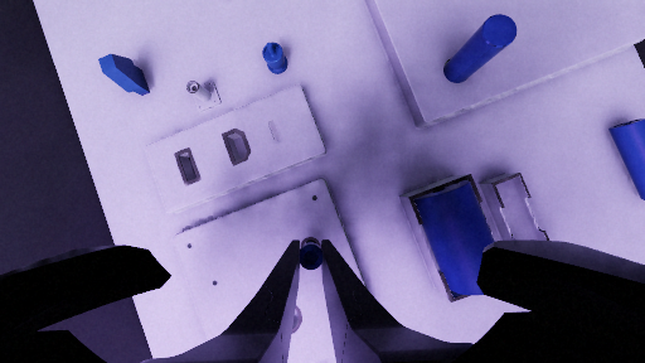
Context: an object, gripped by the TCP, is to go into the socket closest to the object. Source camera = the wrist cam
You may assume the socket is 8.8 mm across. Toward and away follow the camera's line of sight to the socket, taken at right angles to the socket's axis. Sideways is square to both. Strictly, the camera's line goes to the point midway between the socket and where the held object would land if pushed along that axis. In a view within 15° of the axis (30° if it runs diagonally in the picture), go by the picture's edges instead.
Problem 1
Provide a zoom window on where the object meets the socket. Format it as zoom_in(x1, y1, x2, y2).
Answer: zoom_in(250, 180, 380, 310)
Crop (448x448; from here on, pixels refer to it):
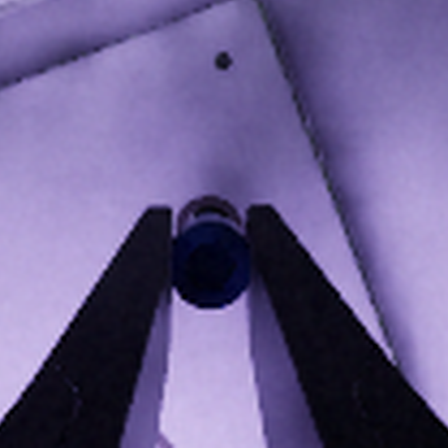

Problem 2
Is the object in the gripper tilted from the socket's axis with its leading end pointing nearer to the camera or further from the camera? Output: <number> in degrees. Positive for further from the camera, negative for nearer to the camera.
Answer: 8

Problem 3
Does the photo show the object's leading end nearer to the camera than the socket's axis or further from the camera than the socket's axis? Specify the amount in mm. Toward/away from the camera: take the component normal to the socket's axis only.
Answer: nearer, 0.6 mm

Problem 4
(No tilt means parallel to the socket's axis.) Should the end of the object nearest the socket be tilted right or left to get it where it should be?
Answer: right

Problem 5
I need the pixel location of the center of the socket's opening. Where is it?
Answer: [209, 228]

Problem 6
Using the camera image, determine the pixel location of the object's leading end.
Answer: [208, 234]

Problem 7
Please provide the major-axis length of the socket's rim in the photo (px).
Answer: 47 px

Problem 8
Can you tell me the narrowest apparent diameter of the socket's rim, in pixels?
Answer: 46 px

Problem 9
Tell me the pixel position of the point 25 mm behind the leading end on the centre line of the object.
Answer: [207, 261]

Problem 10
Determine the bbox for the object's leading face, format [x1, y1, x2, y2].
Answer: [186, 211, 230, 256]

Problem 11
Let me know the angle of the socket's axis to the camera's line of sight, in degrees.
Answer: 16 degrees

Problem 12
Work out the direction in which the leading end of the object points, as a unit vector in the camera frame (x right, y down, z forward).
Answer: [-0.05, 0.13, 0.99]

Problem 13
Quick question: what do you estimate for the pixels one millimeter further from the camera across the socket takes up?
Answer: 5.3

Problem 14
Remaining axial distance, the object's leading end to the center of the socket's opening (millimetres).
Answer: Hard to tell from this far: about 1 to 17 mm. A closer look would settle it.

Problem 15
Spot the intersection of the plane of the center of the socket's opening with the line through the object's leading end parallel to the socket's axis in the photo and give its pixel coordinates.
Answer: [211, 226]

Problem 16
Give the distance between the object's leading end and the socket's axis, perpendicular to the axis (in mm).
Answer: 0.6 mm

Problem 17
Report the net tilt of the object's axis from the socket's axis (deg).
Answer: 8 degrees
